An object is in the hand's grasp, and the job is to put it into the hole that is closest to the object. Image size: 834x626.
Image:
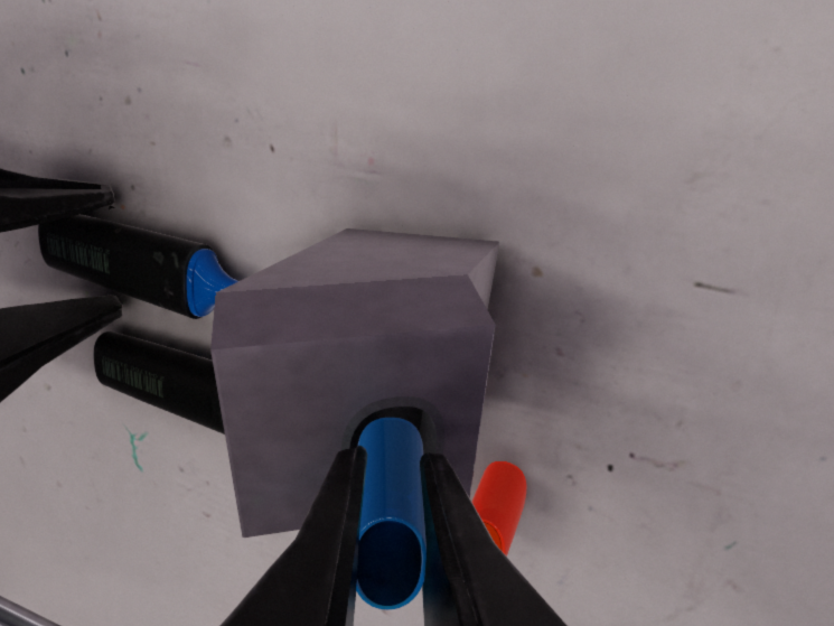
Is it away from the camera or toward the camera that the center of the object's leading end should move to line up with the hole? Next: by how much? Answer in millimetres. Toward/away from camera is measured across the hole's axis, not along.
away, 2.0 mm
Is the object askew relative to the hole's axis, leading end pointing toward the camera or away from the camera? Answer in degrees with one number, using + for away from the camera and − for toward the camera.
9
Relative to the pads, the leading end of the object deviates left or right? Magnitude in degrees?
0 deg
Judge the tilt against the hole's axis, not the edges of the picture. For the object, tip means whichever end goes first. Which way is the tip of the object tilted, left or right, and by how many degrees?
Right, 9 degrees
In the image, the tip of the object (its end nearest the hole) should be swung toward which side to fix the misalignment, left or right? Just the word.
left
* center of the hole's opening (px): (392, 455)
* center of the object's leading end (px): (389, 462)
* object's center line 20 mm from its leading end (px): (389, 524)
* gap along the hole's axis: 3.5 mm
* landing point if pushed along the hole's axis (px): (387, 451)
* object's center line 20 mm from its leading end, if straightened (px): (406, 531)
